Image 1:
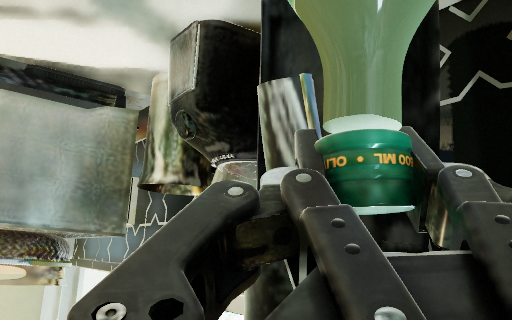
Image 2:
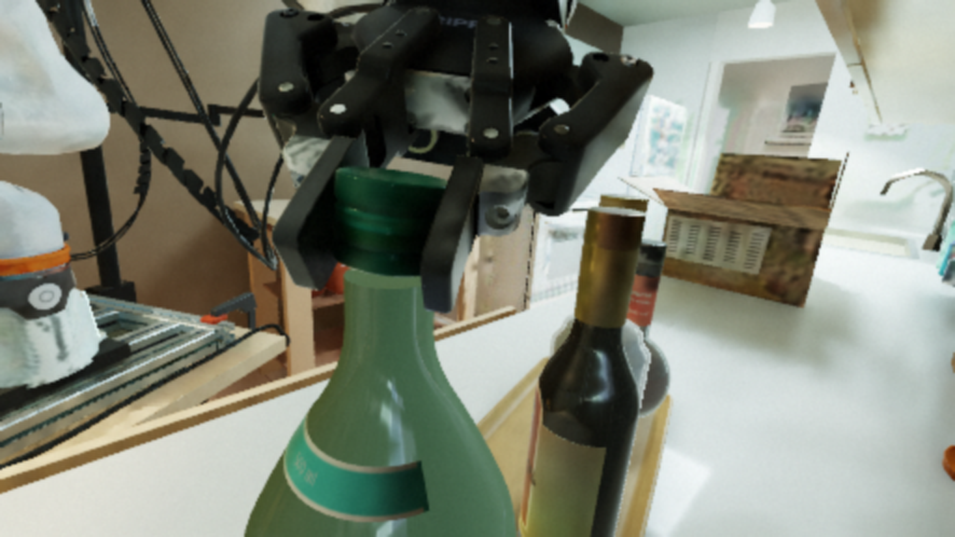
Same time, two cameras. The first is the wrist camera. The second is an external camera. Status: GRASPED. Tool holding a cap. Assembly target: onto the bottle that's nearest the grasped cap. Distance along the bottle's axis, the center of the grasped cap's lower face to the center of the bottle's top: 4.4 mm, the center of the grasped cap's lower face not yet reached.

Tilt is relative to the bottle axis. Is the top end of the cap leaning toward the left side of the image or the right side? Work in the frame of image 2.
Right side
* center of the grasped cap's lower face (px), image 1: (361, 140)
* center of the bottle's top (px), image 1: (361, 127)
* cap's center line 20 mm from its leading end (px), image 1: (365, 201)
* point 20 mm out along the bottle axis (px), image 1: (360, 187)
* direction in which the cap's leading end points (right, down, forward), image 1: [-0.02, -0.98, 0.20]
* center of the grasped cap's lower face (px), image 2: (390, 259)
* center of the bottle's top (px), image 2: (390, 274)
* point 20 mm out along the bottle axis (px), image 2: (391, 203)
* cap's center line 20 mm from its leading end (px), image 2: (397, 187)
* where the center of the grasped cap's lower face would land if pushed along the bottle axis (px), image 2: (390, 274)
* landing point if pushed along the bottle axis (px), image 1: (361, 127)
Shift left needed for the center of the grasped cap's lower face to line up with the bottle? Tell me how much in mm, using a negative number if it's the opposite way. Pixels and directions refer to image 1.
0
